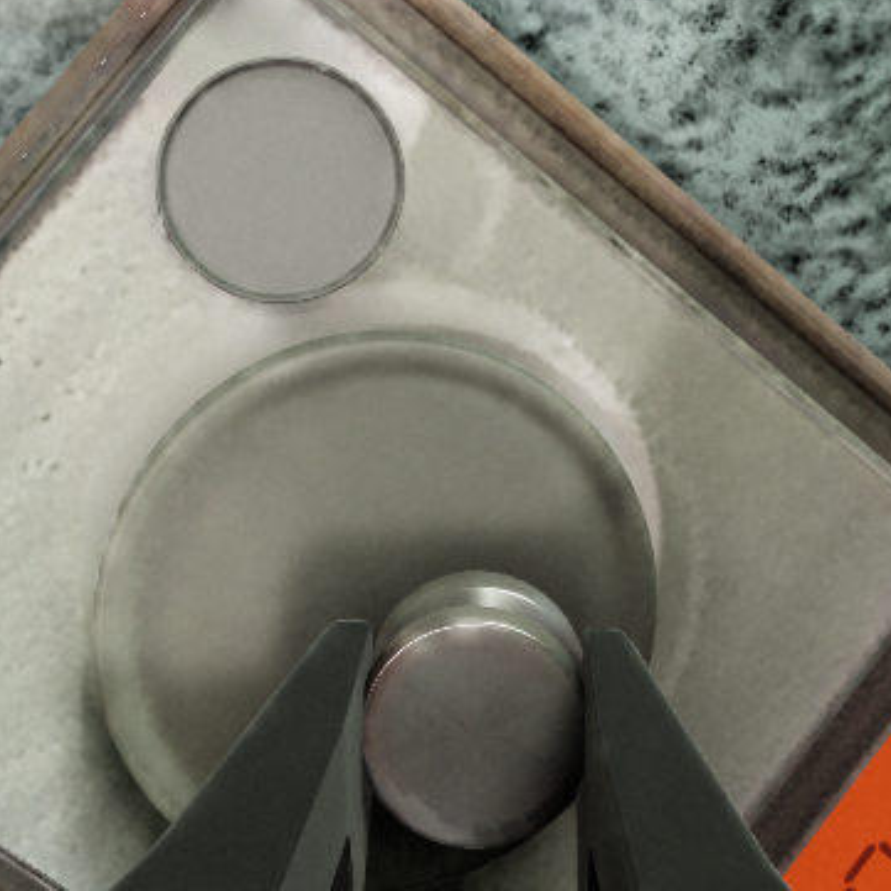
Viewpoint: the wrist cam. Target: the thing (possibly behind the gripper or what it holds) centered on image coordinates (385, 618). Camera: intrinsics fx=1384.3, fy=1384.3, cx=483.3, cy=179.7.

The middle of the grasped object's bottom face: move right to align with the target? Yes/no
No

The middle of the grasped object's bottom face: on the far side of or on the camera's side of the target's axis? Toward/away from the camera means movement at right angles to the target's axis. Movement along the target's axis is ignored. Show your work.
Leading end at (477, 674), target at (385, 618)
Gap along the axis ≈ 3.5 mm
Pushed straight on, it lands at (469, 656)
Its miss has a component of 68.2 px away from the camera
Scale that way ≈ 11.83 px/mm
Offset = 68.2 / 11.83 = 5.8 mm
So: Far side

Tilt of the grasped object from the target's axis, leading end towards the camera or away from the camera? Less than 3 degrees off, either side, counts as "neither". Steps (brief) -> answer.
Leading end at (477, 674)
10 mm back along its center line: (473, 730)
If it were straight, that would be at (502, 731)
The difference has a component of 11.4 px towards the camera
At about 13.2 px/mm, that's 11.4 / 13.2 = 0.9 mm
Its back end leans asin(0.9 / 10) = 5° that way, so its leading end points away from the camera
So: Away

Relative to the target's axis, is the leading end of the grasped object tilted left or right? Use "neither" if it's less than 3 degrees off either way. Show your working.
Leading end at (477, 674)
10 mm back along its center line: (473, 730)
If it were straight, that would be at (502, 731)
The difference has a component of 26.8 px left
At about 14.08 px/mm, that's 26.8 / 14.08 = 1.9 mm
Its back end leans asin(1.9 / 10) = 11° that way, so its leading end points right
So: Right

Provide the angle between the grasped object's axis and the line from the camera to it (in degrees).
22

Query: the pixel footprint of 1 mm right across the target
12.7

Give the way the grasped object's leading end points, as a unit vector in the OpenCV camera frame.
[0.02, -0.05, 1.00]
